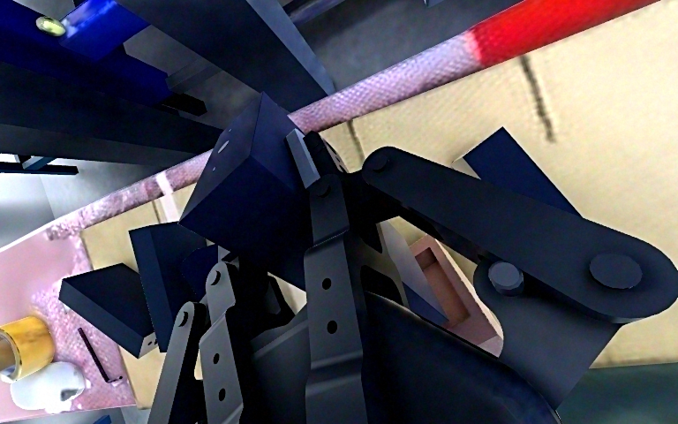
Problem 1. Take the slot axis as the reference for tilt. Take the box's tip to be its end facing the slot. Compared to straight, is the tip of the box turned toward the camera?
No

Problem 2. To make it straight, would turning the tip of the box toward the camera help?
Yes

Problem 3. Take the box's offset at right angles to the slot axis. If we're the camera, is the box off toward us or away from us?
toward us

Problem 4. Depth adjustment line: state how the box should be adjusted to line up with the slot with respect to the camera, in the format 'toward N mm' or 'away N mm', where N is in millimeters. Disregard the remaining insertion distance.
away 9.4 mm

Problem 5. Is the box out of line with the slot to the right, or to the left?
left
